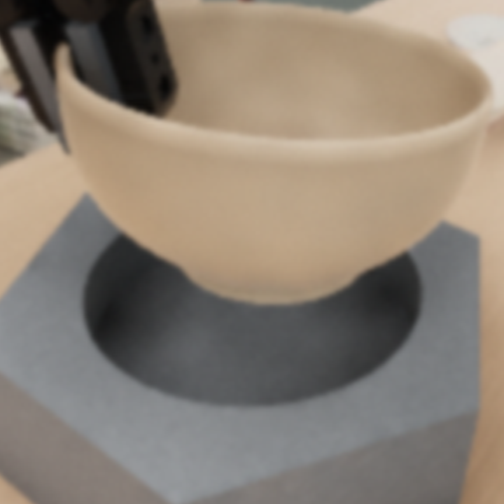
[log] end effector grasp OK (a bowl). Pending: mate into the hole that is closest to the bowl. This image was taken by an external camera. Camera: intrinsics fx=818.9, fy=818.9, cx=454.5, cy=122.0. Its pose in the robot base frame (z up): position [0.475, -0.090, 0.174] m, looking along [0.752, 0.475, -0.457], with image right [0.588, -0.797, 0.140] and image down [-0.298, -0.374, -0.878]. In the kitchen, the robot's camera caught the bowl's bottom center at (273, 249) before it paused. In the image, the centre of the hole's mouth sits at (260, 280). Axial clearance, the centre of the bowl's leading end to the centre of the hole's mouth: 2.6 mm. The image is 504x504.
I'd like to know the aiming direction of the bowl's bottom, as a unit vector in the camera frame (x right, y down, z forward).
[-0.15, 0.92, 0.36]
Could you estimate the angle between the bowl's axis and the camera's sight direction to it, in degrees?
58.7
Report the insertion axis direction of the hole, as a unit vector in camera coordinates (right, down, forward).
[-0.14, 0.88, 0.46]
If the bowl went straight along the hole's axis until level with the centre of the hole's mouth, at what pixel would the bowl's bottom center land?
(273, 257)
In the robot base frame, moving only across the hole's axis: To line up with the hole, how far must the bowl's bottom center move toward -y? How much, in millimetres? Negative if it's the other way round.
+5
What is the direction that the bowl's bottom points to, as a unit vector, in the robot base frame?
[-0.09, -0.06, -0.99]
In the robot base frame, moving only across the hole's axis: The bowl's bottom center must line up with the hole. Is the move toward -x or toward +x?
-x
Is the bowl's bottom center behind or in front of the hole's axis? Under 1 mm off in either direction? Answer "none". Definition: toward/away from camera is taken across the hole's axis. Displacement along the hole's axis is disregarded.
Behind
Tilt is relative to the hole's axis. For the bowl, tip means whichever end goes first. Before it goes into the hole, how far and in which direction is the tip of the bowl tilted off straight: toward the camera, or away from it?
5.8° toward the camera
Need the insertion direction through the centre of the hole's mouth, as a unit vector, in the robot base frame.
[0.00, 0.00, -1.00]
